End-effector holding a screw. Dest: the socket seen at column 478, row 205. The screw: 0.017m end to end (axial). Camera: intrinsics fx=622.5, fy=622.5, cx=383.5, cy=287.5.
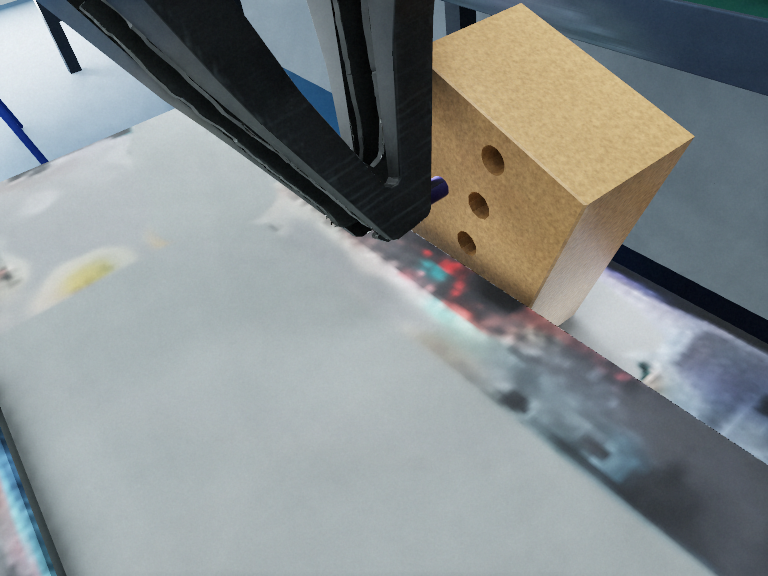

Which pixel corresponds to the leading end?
(442, 185)

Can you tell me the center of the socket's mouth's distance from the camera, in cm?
14.4 cm

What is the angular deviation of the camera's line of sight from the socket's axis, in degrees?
57 degrees

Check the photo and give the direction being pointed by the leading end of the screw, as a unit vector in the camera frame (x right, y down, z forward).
[0.79, -0.50, 0.35]

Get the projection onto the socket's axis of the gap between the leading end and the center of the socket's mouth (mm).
6.8 mm

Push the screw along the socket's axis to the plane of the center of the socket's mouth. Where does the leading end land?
(466, 172)

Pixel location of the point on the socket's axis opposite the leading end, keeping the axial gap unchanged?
(456, 218)

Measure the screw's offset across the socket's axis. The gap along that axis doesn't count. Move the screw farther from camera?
Yes

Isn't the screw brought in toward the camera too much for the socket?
Yes

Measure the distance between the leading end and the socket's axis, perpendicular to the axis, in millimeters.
8.2 mm
